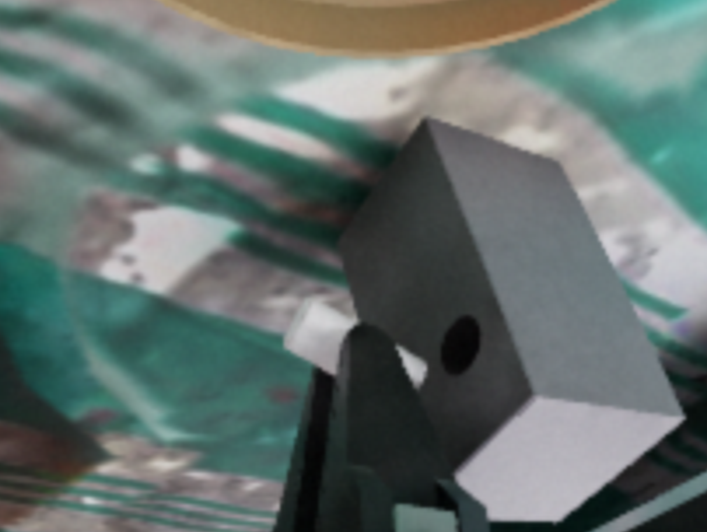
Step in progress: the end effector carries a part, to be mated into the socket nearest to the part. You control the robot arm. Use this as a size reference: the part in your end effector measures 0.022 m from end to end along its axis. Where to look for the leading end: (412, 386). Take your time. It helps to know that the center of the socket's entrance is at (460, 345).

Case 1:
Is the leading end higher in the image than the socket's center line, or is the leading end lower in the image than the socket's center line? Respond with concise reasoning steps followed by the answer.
Leading end at (412, 386), socket at (460, 345)
Gap along the axis ≈ 10.3 mm
Pushed straight in, it lands at (461, 393)
Its miss has a component of 47.2 px toward the bottom of the picture
Scale that way ≈ 5.81 px/mm
Offset = 47.2 / 5.81 = 8.1 mm
Answer: lower

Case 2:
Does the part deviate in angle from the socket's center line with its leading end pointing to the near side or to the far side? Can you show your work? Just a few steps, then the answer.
If it were straight, the part would be seen about 57° from end-on
It's seen about 74° from end-on
Its tail end leans 74 - 57 = 17° to the far side, so its leading end points to the near side
Answer: near side

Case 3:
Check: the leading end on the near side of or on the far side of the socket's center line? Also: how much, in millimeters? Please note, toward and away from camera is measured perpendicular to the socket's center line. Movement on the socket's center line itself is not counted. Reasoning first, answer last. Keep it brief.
Leading end at (412, 386), socket at (460, 345)
Gap along the axis ≈ 10.3 mm
Pushed straight in, it lands at (461, 393)
Its miss has a component of 9.0 px to the near side
Scale that way ≈ 3.44 px/mm
Offset = 9.0 / 3.44 = 2.6 mm
Answer: near side, 2.6 mm

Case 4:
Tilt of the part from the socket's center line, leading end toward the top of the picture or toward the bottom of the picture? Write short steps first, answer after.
Leading end at (412, 386)
20 mm back along its center line: (305, 330)
If it were straight, that would be at (304, 371)
The difference has a component of 39.9 px toward the top of the picture
At about 6.38 px/mm, that's 39.9 / 6.38 = 6.3 mm
Its tail end leans asin(6.3 / 20) = 18° that way, so its leading end points toward the bottom of the picture
Answer: down

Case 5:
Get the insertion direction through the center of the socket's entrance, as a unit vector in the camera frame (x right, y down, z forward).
[0.84, 0.12, 0.53]
